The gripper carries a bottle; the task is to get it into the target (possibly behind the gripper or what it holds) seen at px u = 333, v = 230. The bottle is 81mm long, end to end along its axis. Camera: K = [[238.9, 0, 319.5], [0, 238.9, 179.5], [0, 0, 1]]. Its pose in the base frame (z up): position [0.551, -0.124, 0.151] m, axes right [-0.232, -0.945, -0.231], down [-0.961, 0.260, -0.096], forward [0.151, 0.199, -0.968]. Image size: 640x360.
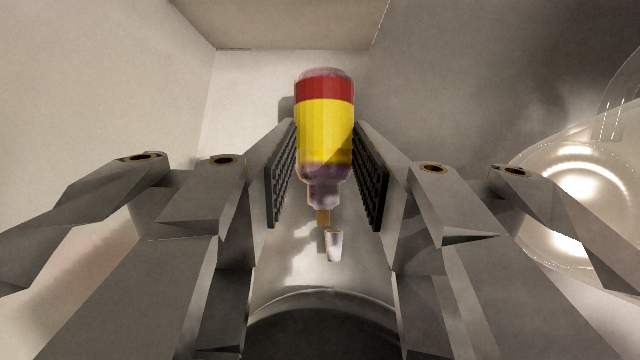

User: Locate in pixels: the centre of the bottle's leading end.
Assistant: (323, 224)
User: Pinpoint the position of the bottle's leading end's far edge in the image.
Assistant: (323, 223)
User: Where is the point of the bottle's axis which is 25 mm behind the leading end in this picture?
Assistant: (323, 179)
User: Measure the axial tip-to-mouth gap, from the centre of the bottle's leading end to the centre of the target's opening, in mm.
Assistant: 4
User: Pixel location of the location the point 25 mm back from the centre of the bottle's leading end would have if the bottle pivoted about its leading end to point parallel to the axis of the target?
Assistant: (323, 179)
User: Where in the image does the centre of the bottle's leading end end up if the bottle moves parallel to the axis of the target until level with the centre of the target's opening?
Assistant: (323, 231)
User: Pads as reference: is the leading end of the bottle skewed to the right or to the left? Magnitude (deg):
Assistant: 2° right
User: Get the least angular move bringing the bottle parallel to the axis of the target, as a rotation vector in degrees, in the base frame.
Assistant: [0, 1, 1]
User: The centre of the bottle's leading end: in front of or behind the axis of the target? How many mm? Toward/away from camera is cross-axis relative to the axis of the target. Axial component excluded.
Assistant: Can't tell exactly from this view: probably between 13 mm in front and 1 mm in front. I'd look again from closer, or from another side.
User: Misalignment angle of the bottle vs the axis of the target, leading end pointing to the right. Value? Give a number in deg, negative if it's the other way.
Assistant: 0
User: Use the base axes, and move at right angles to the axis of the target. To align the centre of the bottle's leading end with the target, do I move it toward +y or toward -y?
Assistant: -y
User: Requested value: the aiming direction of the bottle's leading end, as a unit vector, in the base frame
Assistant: [-0.96, 0.27, -0.11]
